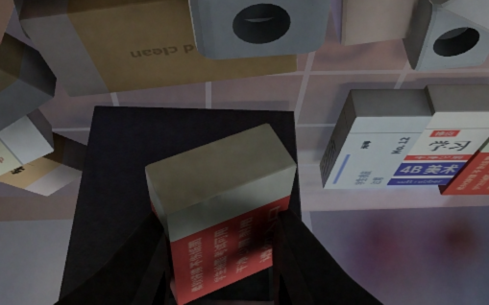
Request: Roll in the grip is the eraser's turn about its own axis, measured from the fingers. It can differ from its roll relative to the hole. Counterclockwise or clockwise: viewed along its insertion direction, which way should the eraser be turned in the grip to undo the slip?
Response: It should be turned clockwise in the grip.
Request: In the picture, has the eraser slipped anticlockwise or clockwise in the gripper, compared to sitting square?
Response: anticlockwise
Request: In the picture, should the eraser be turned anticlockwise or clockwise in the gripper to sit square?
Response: clockwise
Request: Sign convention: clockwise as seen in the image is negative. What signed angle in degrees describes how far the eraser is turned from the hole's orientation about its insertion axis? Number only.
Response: 26
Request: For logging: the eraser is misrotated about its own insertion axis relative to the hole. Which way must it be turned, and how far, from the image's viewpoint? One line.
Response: clockwise 26 degrees
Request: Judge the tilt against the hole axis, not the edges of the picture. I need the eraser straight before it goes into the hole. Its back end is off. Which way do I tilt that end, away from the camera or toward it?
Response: Toward the camera.
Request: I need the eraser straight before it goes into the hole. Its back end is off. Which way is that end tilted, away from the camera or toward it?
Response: Away from the camera.
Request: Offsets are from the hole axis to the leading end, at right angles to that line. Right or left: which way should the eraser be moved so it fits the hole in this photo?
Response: left
